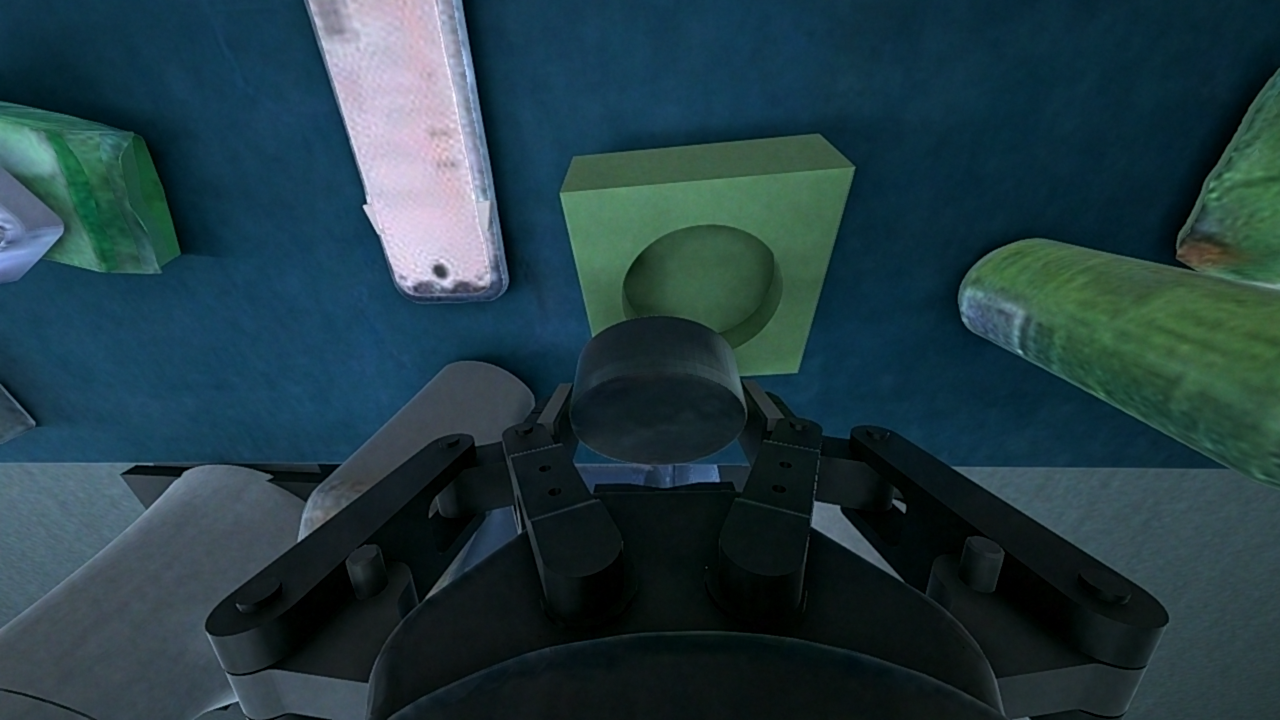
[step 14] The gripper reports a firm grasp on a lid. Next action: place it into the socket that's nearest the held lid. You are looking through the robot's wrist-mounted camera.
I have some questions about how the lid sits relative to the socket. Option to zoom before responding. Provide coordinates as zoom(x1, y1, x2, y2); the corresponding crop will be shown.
zoom(510, 180, 880, 550)
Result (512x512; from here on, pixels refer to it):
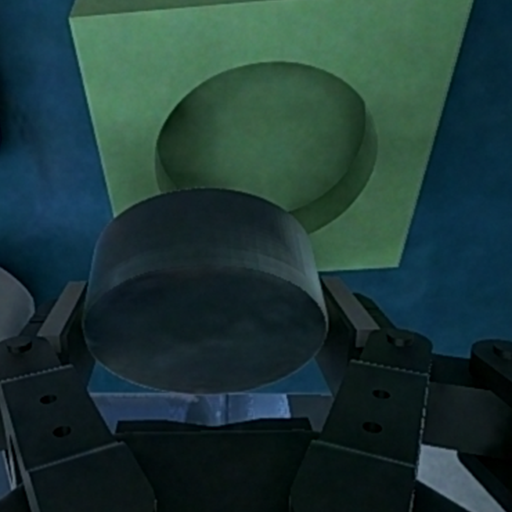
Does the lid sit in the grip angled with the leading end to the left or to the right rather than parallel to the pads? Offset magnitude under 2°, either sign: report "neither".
neither
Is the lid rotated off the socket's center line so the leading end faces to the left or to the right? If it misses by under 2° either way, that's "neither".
neither
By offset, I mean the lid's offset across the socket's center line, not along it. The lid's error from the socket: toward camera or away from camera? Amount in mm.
Away from camera, 10 mm.
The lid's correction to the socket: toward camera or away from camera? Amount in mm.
Toward camera, 10 mm.
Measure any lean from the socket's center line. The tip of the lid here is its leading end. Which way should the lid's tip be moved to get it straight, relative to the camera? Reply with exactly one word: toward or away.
away
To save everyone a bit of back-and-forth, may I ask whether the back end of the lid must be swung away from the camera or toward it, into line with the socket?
Toward
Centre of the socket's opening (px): (264, 165)
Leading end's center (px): (202, 267)
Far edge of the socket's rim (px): (268, 244)
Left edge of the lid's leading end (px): (97, 276)
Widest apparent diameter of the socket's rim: 225 px
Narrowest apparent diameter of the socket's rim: 180 px
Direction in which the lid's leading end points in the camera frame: [0.00, -0.75, 0.66]
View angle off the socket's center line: 36.7°
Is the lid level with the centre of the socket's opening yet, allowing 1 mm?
No
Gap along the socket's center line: 30 mm
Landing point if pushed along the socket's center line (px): (200, 199)
